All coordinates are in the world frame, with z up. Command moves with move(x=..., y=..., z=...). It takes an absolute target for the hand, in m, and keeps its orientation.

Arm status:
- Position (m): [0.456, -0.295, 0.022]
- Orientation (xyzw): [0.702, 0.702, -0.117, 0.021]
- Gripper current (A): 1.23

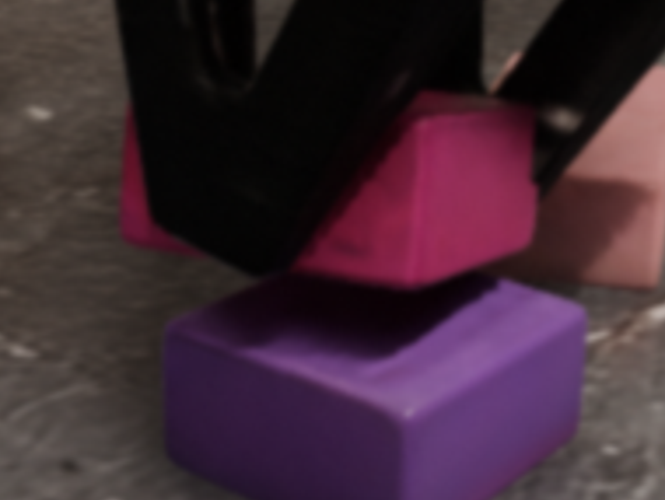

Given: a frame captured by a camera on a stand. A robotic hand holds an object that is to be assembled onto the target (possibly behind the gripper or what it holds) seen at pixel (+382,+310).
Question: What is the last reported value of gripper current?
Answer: 1.23 A
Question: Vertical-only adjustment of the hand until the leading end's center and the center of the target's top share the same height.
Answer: move(x=0.456, y=-0.295, z=0.017)
